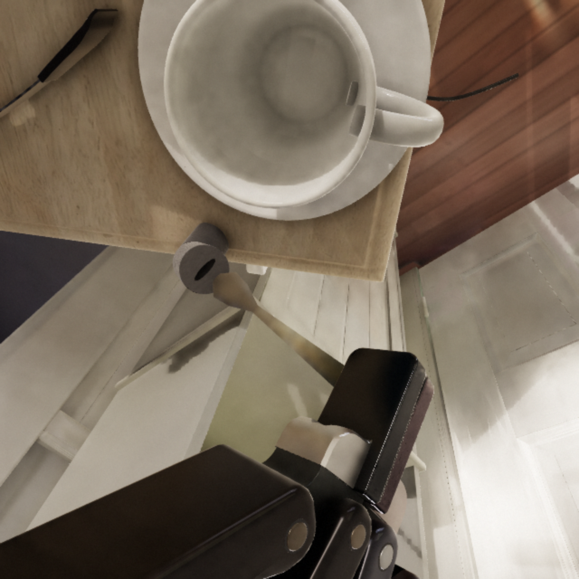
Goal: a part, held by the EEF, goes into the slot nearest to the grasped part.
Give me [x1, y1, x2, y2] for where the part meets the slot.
[180, 220, 280, 320]
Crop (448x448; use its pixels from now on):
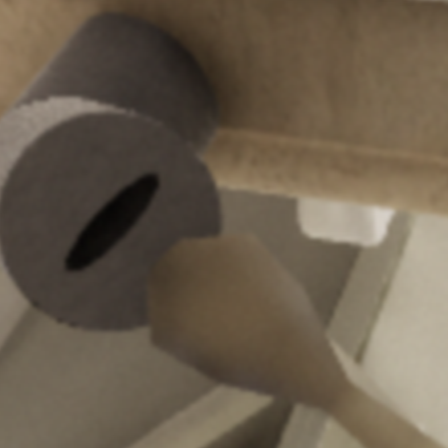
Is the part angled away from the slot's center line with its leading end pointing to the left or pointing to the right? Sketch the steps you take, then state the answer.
Leading end at (166, 260)
50 mm back along its center line: (295, 363)
If it were straight, that would be at (254, 318)
The difference has a component of 41.2 px to the right
At about 9.11 px/mm, that's 41.2 / 9.11 = 4.5 mm
Its tail end leans asin(4.5 / 50) = 5° that way, so its leading end points to the left
Final answer: left
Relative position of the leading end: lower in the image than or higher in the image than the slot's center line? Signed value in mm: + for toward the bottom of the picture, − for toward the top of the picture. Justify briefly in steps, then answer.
Leading end at (166, 260), slot at (112, 223)
Gap along the axis ≈ 36.1 mm
Pushed straight in, it lands at (120, 230)
Its miss has a component of 7.8 px toward the bottom of the picture
Scale that way ≈ 6.58 px/mm
Offset = 7.8 / 6.58 = 1.2 mm
Final answer: 1.2
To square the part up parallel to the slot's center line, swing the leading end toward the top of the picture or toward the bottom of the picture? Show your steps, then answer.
Leading end at (166, 260)
50 mm back along its center line: (295, 363)
If it were straight, that would be at (254, 318)
The difference has a component of 48.3 px toward the bottom of the picture
At about 9.08 px/mm, that's 48.3 / 9.08 = 5.3 mm
Its tail end leans asin(5.3 / 50) = 6° that way, so its leading end points toward the top of the picture
Final answer: down
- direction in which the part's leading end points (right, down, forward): [-0.44, -0.25, 0.86]
